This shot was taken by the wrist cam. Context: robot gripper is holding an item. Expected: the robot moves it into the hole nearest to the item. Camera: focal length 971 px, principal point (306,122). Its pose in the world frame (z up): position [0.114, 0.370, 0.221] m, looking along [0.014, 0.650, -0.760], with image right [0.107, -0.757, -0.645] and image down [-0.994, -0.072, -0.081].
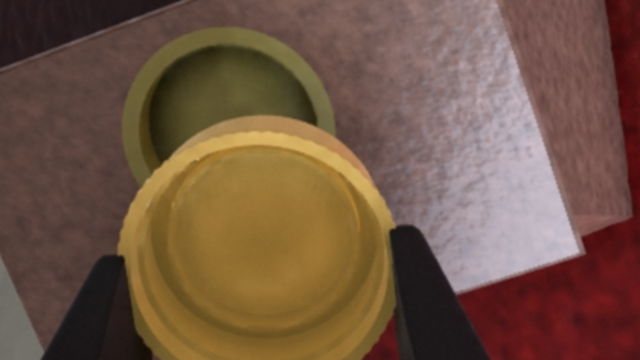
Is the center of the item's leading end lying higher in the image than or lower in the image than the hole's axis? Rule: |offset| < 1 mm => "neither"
neither
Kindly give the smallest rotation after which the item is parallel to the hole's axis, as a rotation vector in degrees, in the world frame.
[-4, 1, 0]
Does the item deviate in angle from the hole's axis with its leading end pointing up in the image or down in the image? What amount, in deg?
1 deg up
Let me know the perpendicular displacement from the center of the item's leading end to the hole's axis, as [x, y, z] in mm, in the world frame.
[-1.8, 10.1, 7.3]
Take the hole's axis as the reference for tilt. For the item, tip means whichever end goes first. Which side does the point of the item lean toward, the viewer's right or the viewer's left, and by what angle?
The viewer's left, 4°
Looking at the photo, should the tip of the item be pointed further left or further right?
It should be pointed further right.
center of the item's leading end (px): (264,229)
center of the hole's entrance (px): (228,134)
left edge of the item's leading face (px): (145,229)
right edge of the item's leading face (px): (384,229)
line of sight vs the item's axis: 20 deg
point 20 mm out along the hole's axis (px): (209,163)
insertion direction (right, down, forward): [0.07, -0.22, 0.97]
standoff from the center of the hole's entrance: 53.2 mm
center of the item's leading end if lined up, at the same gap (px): (165,232)
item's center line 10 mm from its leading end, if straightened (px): (255,258)
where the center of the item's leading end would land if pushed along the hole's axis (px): (297,131)
